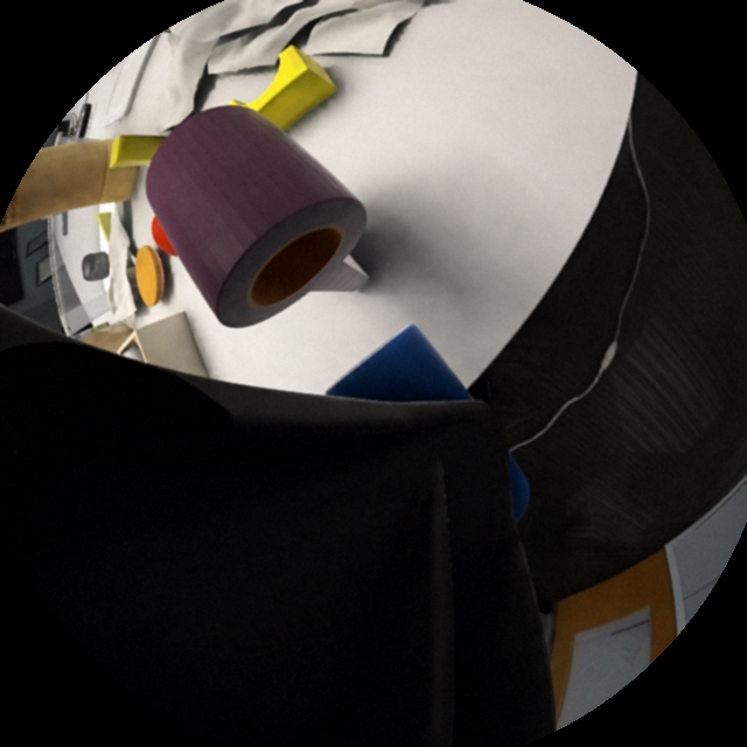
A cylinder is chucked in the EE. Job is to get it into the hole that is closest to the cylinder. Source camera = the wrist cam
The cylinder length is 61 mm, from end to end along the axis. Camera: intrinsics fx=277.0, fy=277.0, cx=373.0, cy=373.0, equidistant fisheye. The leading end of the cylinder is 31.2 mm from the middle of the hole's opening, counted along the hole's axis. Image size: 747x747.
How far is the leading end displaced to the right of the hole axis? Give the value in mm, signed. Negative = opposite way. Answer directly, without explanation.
-0.2

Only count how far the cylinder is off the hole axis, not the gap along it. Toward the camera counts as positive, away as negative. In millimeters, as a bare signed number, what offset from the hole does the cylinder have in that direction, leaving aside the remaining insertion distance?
3.0

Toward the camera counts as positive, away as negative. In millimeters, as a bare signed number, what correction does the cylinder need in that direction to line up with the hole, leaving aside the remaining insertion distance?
-3.0
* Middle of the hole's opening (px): (297, 269)
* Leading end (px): (366, 356)
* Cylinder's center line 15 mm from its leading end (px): (403, 401)
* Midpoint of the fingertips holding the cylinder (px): (441, 433)
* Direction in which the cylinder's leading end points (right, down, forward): [-0.63, -0.77, -0.09]
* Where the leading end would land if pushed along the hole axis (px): (293, 267)
